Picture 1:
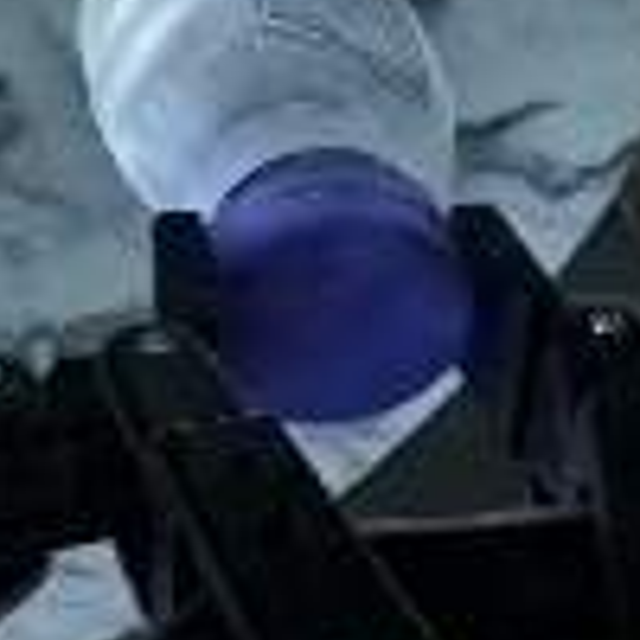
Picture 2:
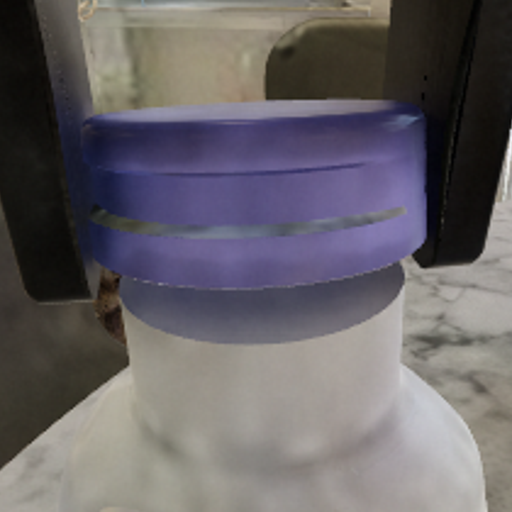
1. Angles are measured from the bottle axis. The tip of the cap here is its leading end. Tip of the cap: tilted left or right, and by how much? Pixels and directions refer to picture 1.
Right by 2.9°

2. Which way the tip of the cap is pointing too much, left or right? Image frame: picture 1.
It points too much to the right.

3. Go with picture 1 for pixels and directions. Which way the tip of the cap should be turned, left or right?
It should be turned to the left.

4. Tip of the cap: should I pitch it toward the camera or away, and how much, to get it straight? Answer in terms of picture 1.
Away, 7.7°
